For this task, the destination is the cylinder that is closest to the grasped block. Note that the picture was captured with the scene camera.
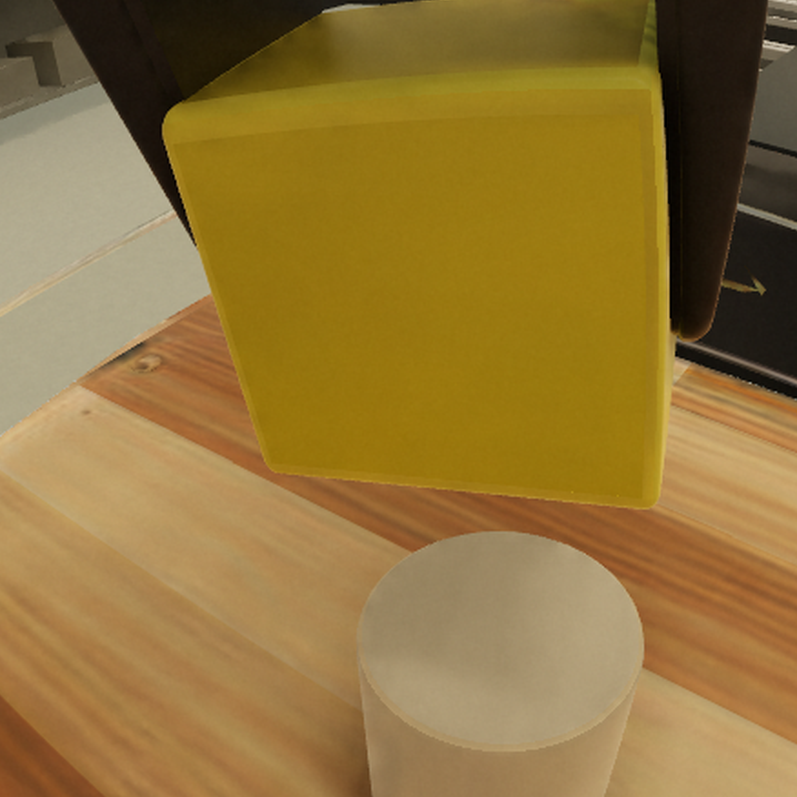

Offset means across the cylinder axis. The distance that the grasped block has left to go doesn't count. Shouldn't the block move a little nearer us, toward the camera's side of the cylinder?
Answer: Yes

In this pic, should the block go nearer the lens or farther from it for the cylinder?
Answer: Nearer
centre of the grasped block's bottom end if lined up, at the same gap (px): (512, 407)

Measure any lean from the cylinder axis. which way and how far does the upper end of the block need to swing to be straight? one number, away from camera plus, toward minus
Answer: +2°

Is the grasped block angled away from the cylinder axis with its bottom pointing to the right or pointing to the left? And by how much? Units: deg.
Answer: 6 degrees right

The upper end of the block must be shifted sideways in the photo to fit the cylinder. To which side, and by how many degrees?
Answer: Right, 6°

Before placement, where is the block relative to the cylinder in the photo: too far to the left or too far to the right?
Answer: It's too far to the left.
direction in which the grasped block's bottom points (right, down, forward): [0.23, 0.74, 0.63]
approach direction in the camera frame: [0.13, 0.76, 0.63]
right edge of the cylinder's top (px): (646, 631)
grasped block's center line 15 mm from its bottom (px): (473, 213)

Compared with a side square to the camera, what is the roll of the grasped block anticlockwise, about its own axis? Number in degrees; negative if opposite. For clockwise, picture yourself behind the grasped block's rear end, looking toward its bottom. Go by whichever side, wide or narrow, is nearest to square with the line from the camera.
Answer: -16
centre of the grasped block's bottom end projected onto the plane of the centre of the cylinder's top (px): (488, 596)
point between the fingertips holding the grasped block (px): (488, 326)
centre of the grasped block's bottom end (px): (495, 380)
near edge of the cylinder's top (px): (493, 749)
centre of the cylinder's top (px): (501, 625)
